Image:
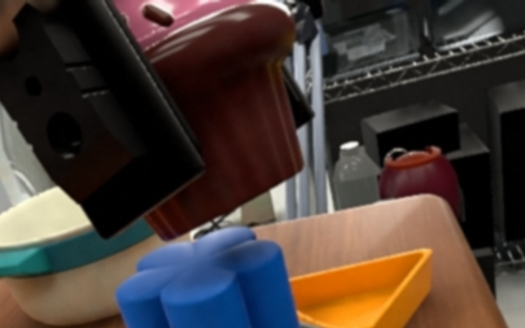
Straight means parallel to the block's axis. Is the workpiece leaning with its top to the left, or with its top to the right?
Top to the left
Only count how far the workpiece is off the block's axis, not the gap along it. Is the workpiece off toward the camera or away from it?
toward
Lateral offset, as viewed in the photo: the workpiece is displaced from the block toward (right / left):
Right
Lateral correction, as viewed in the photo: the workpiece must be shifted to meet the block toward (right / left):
Left
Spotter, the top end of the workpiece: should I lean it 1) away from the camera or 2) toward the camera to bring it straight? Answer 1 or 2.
2
